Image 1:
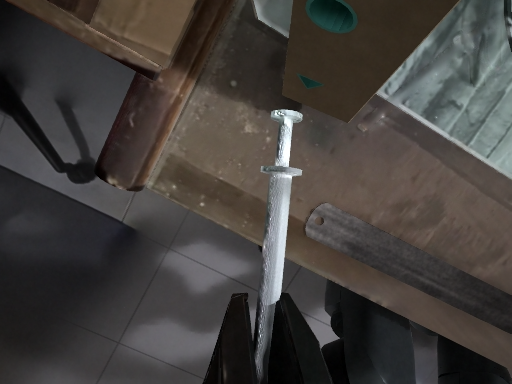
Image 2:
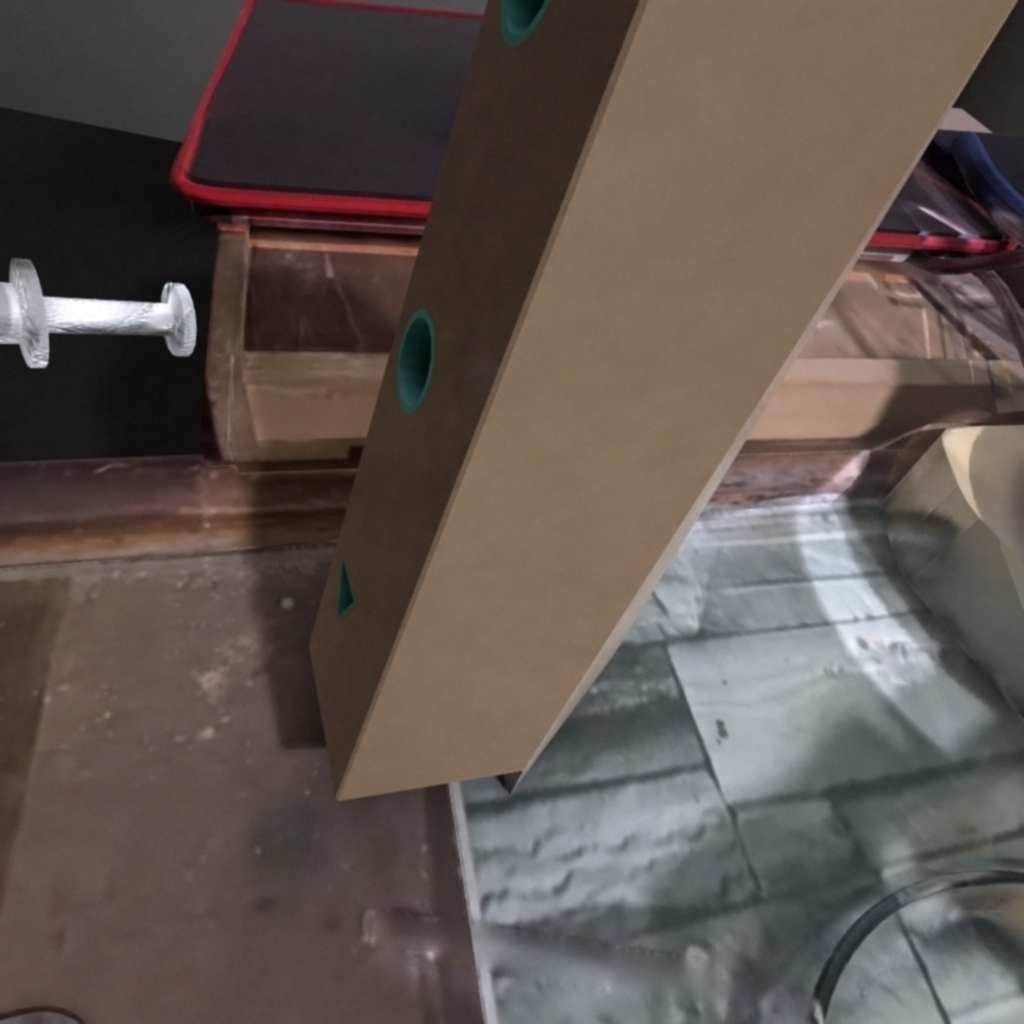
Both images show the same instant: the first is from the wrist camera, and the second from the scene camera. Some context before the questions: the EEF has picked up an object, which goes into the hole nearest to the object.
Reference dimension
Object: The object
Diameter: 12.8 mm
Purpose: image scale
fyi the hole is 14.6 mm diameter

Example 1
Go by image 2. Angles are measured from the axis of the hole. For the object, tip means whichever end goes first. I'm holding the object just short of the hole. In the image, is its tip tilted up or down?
Up
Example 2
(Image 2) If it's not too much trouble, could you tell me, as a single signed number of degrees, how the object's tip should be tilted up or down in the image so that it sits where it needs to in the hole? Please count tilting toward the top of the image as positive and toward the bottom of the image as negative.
-9°
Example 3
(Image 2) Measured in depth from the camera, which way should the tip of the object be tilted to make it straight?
Toward the camera
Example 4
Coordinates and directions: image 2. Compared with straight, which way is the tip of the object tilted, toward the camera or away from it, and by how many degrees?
Away from the camera, 16°
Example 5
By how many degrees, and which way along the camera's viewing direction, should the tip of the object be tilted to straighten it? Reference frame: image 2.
16° toward the camera
